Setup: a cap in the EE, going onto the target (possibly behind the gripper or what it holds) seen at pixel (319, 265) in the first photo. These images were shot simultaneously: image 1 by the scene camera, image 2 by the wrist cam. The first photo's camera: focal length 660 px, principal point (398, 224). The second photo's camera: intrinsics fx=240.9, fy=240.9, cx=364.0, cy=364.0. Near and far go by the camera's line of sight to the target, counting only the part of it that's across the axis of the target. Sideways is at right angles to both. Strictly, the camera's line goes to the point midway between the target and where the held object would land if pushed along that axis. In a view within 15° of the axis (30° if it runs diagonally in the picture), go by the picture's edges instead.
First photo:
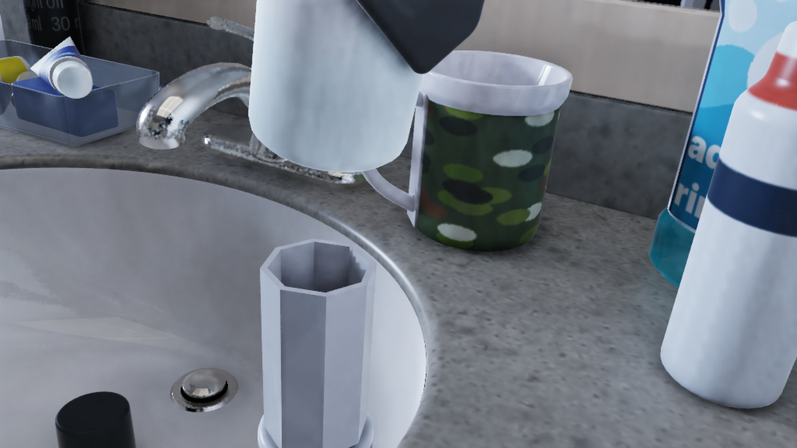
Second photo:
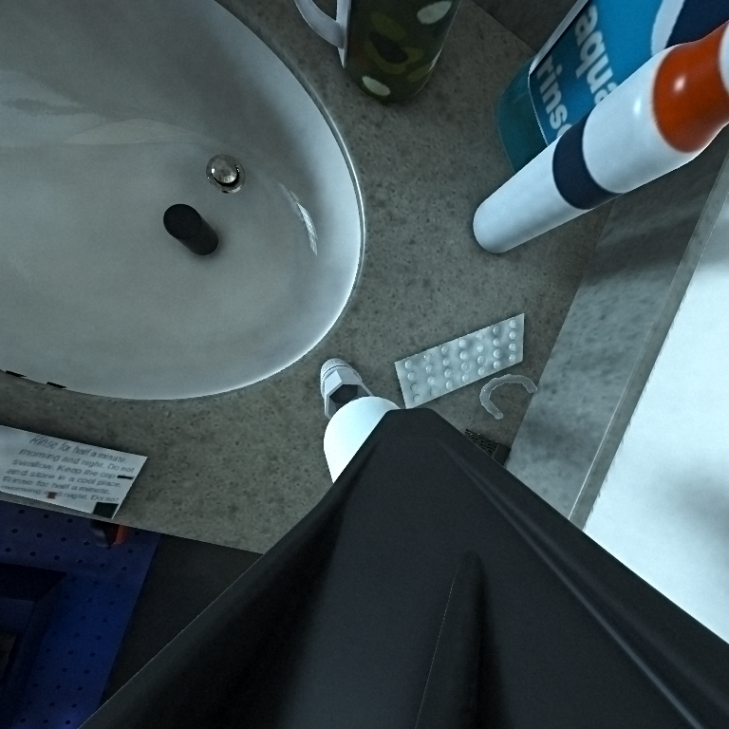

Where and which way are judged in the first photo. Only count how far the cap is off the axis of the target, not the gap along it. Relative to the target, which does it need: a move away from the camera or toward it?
away
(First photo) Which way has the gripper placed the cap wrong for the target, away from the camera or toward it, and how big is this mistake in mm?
Toward the camera, 2.5 mm.
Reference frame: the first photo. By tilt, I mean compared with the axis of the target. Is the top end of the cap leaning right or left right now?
Right
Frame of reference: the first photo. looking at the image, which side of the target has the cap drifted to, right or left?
right
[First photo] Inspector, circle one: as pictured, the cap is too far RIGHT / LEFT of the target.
Right
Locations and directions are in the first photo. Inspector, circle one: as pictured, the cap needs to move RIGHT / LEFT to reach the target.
Left
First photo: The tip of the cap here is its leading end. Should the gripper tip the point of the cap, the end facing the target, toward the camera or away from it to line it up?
Toward the camera
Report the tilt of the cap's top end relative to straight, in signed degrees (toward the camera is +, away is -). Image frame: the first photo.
+10°
